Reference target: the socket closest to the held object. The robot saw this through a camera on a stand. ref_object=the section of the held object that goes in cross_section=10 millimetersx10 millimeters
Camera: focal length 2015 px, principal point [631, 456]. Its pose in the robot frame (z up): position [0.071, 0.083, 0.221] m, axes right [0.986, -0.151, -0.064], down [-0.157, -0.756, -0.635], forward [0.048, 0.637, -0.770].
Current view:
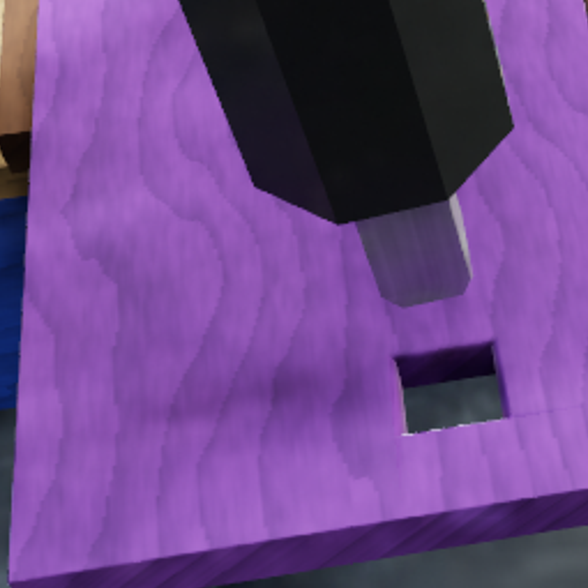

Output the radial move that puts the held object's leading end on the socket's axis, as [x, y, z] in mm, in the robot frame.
[-0.1, -4.6, 0.0]

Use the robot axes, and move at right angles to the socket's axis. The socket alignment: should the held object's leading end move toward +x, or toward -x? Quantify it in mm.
0 mm

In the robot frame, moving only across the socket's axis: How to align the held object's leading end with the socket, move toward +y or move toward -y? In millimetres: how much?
-y, 5 mm

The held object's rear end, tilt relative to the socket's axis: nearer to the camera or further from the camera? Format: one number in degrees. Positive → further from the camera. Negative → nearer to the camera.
-3

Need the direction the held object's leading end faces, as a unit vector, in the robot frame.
[0.07, 0.06, -1.00]

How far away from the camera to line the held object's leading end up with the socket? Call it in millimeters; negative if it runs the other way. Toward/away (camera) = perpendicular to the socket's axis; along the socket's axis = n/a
-5

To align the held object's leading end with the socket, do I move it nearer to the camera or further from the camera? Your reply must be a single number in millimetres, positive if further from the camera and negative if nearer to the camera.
-5

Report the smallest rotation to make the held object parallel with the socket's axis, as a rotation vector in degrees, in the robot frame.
[-3, 4, 0]

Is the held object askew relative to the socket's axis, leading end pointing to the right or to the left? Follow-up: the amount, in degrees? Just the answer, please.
right, 4°

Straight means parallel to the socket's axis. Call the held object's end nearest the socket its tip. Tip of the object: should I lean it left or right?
Left.
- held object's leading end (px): [429, 278]
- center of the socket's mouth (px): [447, 384]
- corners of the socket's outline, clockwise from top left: [391, 354], [493, 338], [505, 414], [399, 431]
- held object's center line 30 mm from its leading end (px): [364, 77]
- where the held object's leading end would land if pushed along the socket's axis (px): [444, 354]
